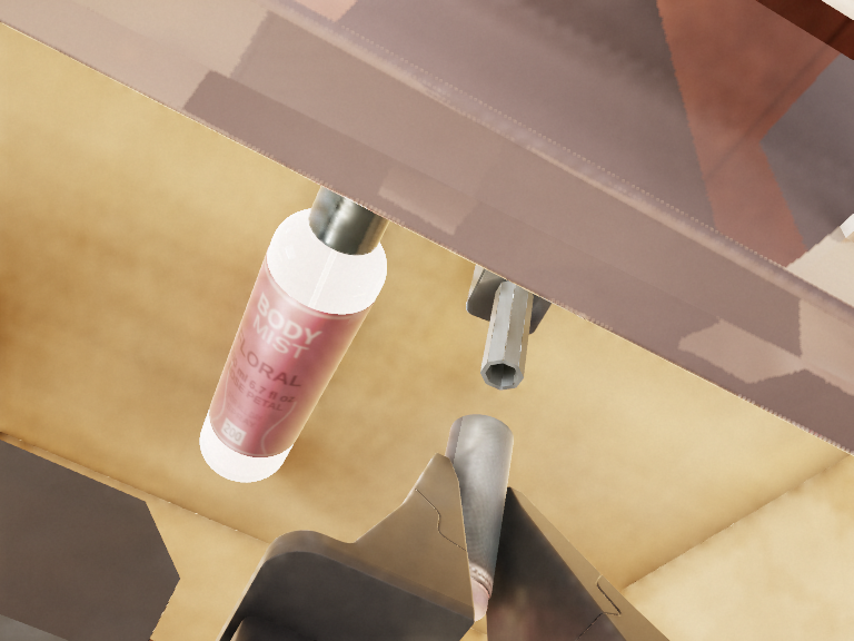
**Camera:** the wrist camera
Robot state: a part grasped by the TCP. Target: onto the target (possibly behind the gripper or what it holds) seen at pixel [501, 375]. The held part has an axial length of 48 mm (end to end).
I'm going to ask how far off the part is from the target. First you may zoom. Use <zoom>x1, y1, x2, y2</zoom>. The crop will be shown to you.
<zoom>380, 270, 640, 530</zoom>
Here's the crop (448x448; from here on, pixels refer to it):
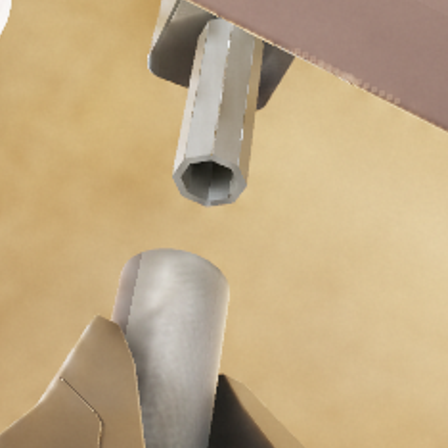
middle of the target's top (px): (209, 181)
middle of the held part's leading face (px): (174, 285)
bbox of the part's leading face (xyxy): [121, 248, 229, 320]
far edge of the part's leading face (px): (169, 318)
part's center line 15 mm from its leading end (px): (160, 366)
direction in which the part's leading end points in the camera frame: [0.20, -0.65, 0.73]
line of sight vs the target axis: 45.2°
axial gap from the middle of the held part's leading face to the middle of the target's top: 25.4 mm
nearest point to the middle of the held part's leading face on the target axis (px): (191, 295)
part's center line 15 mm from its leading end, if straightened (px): (161, 365)
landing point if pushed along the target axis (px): (194, 171)
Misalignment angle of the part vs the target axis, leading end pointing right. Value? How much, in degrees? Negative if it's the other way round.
0.4
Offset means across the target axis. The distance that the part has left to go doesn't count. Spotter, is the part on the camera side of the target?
Yes
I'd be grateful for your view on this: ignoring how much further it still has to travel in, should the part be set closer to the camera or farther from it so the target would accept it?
farther
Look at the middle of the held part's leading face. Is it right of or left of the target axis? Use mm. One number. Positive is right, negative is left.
-2.8
